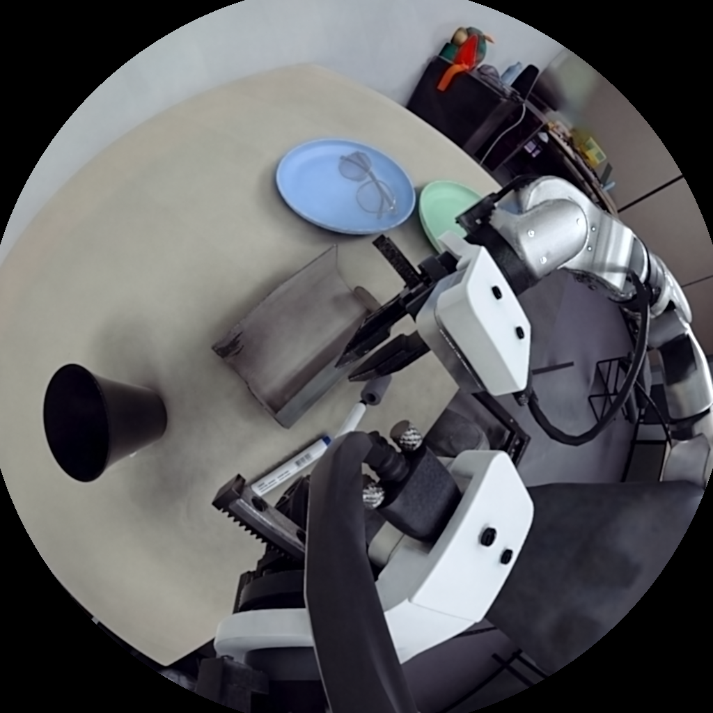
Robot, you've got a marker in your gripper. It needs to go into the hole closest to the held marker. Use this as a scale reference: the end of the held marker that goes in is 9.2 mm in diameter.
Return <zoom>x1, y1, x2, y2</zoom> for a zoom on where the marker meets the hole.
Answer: <zoom>320, 340, 420, 440</zoom>
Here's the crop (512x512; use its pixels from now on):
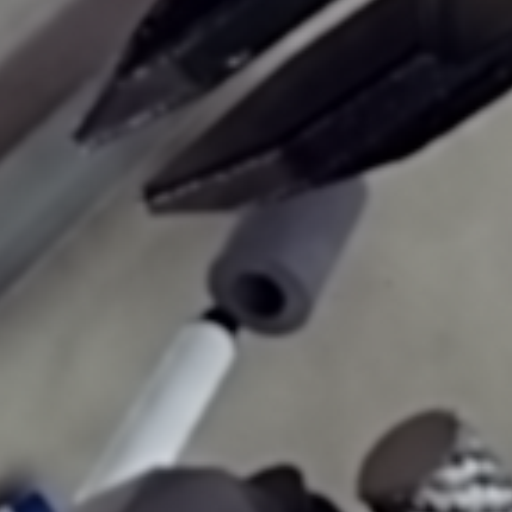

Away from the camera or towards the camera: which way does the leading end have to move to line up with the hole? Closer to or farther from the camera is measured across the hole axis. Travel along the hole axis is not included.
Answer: towards

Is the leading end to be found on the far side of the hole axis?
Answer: yes
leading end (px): [220, 321]
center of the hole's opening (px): [258, 295]
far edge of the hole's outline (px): [248, 312]
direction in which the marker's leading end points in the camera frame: [0.40, -0.52, 0.76]
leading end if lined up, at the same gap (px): [245, 317]
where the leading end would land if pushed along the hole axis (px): [233, 299]
